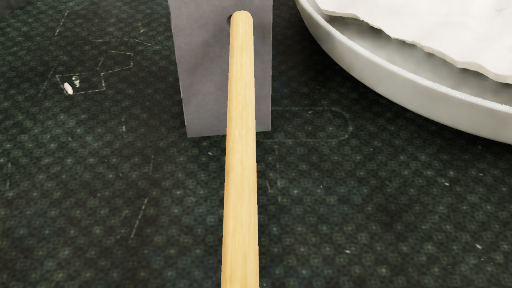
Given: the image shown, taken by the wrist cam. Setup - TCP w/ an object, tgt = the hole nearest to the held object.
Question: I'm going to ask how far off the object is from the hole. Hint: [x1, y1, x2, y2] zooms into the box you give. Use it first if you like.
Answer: [190, 0, 290, 100]
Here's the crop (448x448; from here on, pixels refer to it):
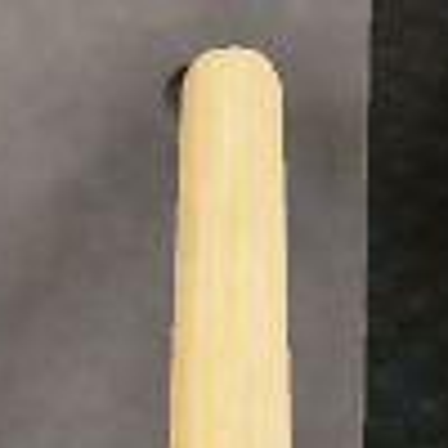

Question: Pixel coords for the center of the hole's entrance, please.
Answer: [216, 105]

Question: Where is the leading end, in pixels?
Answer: [232, 79]

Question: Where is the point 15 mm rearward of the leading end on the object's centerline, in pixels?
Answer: [231, 262]

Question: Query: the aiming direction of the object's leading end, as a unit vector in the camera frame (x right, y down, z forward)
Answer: [-0.01, -0.77, 0.64]

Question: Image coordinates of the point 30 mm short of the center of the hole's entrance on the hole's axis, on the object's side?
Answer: [270, 438]

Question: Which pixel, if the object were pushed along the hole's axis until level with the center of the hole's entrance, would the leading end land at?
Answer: [224, 36]

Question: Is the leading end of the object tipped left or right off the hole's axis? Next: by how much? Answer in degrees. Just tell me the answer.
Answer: Right, 6°

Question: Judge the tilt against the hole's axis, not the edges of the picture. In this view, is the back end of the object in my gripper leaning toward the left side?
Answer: Yes

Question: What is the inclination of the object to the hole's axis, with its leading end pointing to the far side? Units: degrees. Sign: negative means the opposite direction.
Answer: -5

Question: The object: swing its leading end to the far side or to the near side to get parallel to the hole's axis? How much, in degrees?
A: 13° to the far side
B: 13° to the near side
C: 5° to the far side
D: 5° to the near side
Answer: C

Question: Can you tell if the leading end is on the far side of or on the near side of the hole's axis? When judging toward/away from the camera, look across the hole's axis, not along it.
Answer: Near side
